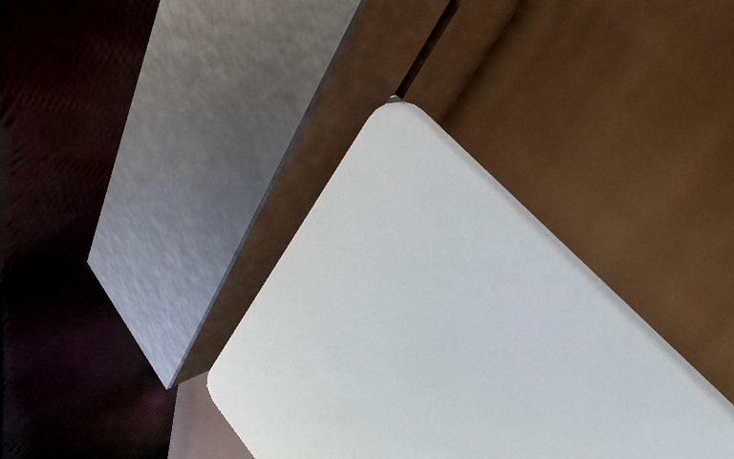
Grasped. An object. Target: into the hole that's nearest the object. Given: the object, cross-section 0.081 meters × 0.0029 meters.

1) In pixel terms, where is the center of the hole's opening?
[380, 126]
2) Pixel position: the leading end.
[279, 264]
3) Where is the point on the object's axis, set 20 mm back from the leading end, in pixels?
[349, 346]
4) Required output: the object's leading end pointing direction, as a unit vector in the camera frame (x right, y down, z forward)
[-0.65, -0.70, 0.28]
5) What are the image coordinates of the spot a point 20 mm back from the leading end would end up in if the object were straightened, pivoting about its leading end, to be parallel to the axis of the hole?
[345, 349]
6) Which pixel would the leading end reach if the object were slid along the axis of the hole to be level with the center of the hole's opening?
[253, 230]
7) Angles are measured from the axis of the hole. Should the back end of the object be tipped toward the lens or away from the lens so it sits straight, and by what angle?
Toward the lens, 4°
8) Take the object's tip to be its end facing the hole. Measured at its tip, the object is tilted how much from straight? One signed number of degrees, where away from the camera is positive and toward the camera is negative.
-4°
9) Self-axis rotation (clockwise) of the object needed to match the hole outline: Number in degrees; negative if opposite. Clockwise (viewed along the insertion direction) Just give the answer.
-3
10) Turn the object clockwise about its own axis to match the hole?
No
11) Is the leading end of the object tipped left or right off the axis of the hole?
Left
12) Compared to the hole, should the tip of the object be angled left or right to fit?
Right.
